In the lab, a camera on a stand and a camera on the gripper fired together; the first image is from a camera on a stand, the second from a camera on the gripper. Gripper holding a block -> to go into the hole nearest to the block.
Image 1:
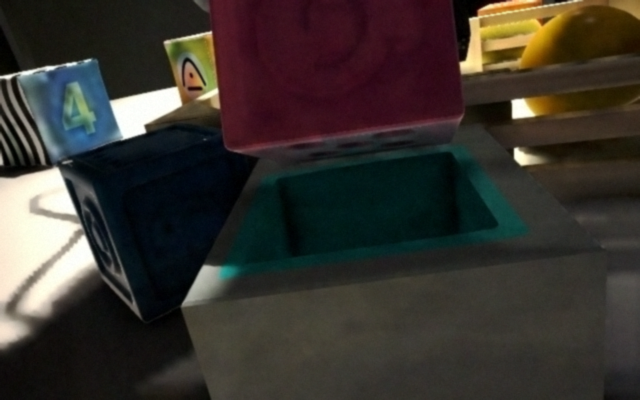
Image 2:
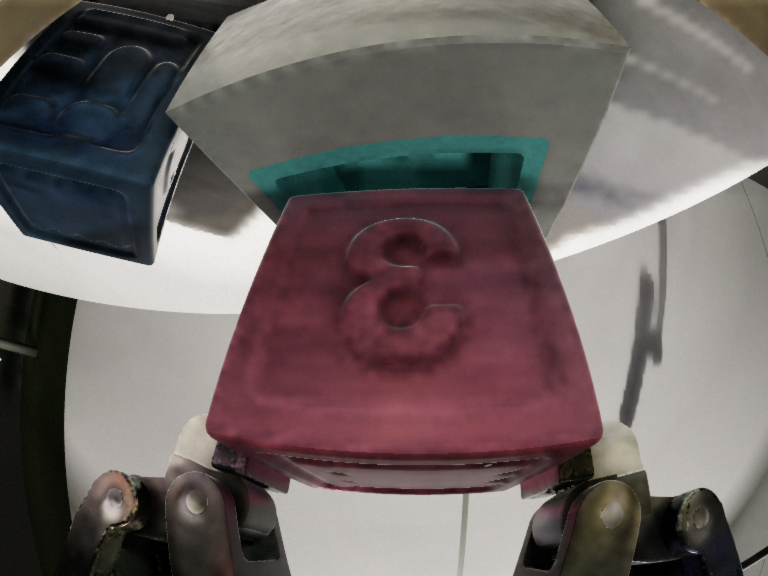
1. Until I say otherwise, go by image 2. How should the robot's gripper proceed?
Tilt the block's tail end 23 degrees away from the viewer, pivoting on its leading end. Twist it 6 degrees anticlockwise, as seen from its tail end. Then slide it straight in.
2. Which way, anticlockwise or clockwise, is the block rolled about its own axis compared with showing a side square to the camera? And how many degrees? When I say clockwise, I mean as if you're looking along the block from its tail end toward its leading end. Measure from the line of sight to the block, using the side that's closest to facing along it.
2 degrees anticlockwise
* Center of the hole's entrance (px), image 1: (364, 197)
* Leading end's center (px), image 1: (355, 146)
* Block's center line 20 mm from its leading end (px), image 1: (346, 71)
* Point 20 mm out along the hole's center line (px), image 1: (352, 126)
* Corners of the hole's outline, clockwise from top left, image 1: (276, 177), (449, 149), (501, 228), (243, 264)
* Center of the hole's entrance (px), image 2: (409, 223)
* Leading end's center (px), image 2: (409, 270)
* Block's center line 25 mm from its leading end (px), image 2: (408, 352)
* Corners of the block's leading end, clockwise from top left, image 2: (288, 193), (524, 185), (490, 324), (333, 325)
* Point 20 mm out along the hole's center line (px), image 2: (410, 290)
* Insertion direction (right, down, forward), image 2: [0.02, -0.95, 0.30]
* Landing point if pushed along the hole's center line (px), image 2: (408, 223)
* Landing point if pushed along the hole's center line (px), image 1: (363, 197)
